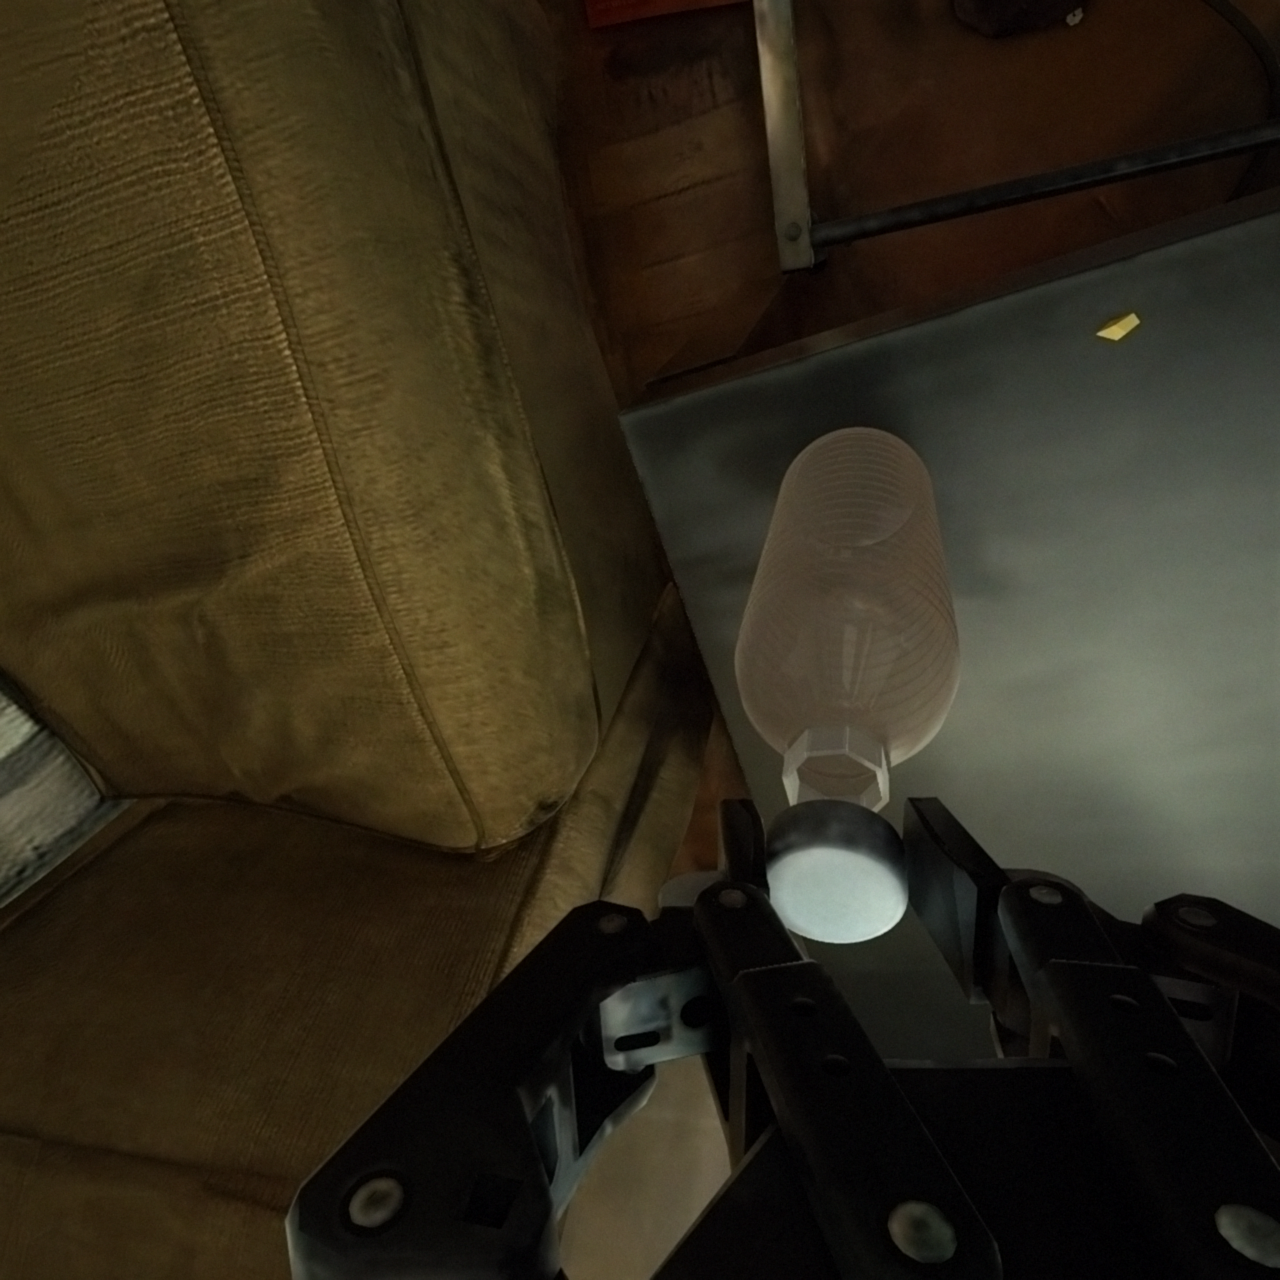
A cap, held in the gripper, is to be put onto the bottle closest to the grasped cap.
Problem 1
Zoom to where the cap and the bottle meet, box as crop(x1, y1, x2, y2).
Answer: crop(770, 730, 1000, 960)
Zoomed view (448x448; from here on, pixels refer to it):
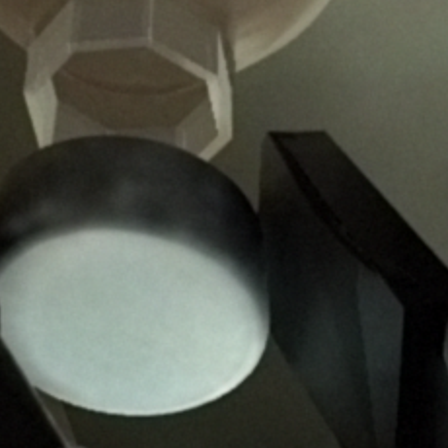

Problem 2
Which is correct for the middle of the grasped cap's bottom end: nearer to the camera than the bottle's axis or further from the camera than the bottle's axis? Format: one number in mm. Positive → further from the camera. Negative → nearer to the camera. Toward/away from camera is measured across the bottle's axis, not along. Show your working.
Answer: Leading end at (120, 234), bottle at (126, 115)
Gap along the axis ≈ 17.6 mm
Pushed straight on, it lands at (125, 127)
Its miss has a component of 12.0 px further from the camera
Scale that way ≈ 6.29 px/mm
Offset = 12.0 / 6.29 = 1.9 mm
=> 1.9

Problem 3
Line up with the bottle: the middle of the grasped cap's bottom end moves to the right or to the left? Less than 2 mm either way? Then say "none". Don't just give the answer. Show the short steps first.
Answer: Leading end at (120, 234), bottle at (126, 115)
Gap along the axis ≈ 17.6 mm
Pushed straight on, it lands at (125, 127)
Its miss has a component of 0.2 px to the left
Scale that way ≈ 8.59 px/mm
Offset = 0.2 / 8.59 = 0.0 mm
=> none

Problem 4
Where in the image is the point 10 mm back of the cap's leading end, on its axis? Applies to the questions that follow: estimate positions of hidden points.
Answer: (117, 304)

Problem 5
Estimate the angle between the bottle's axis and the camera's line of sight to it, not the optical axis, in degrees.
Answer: 41

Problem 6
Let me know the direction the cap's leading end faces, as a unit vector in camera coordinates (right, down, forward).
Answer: [0.23, -0.51, 0.83]

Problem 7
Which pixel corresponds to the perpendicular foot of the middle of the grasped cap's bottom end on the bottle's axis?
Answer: (121, 221)

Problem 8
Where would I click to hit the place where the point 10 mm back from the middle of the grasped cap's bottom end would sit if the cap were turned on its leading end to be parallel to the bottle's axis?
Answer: (116, 304)
